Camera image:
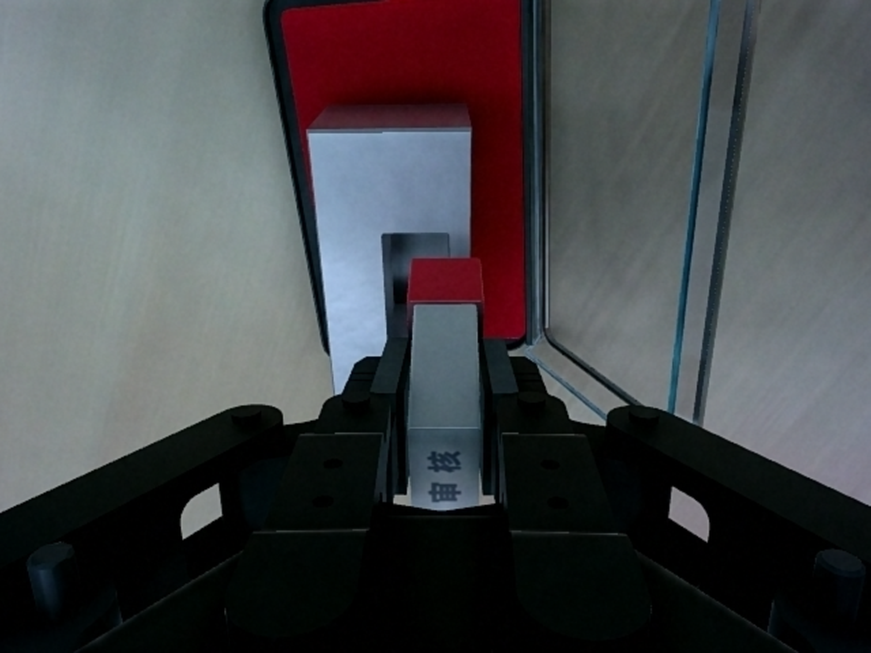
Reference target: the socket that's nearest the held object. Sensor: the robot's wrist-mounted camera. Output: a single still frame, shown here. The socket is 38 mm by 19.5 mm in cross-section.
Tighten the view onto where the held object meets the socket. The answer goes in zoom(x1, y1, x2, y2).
zoom(210, 150, 590, 530)
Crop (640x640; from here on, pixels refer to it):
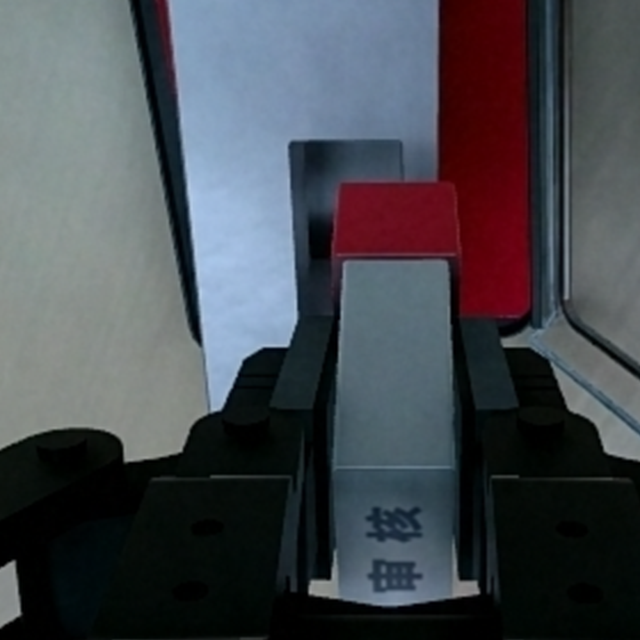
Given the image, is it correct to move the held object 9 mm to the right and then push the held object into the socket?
No. That move goes the wrong way. Swing the held object's rear end 6° toward the viewer, pivoting on its leading end. Shift the held object 9 mm to the left. Then push it straight in.
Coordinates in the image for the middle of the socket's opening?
(348, 241)
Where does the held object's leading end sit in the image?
(397, 280)
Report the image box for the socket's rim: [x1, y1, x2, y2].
[287, 139, 403, 335]
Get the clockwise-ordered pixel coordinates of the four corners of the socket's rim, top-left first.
(287, 140), (403, 139), (403, 334), (298, 335)
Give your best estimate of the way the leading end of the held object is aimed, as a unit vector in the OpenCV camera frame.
[0.02, -0.55, 0.83]
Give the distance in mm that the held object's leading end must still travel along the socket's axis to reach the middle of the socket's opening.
14 mm
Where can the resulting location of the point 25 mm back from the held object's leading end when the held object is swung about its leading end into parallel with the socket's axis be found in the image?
(398, 357)
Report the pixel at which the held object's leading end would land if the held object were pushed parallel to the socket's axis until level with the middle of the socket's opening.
(396, 243)
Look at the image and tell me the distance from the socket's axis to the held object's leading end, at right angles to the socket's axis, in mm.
9 mm
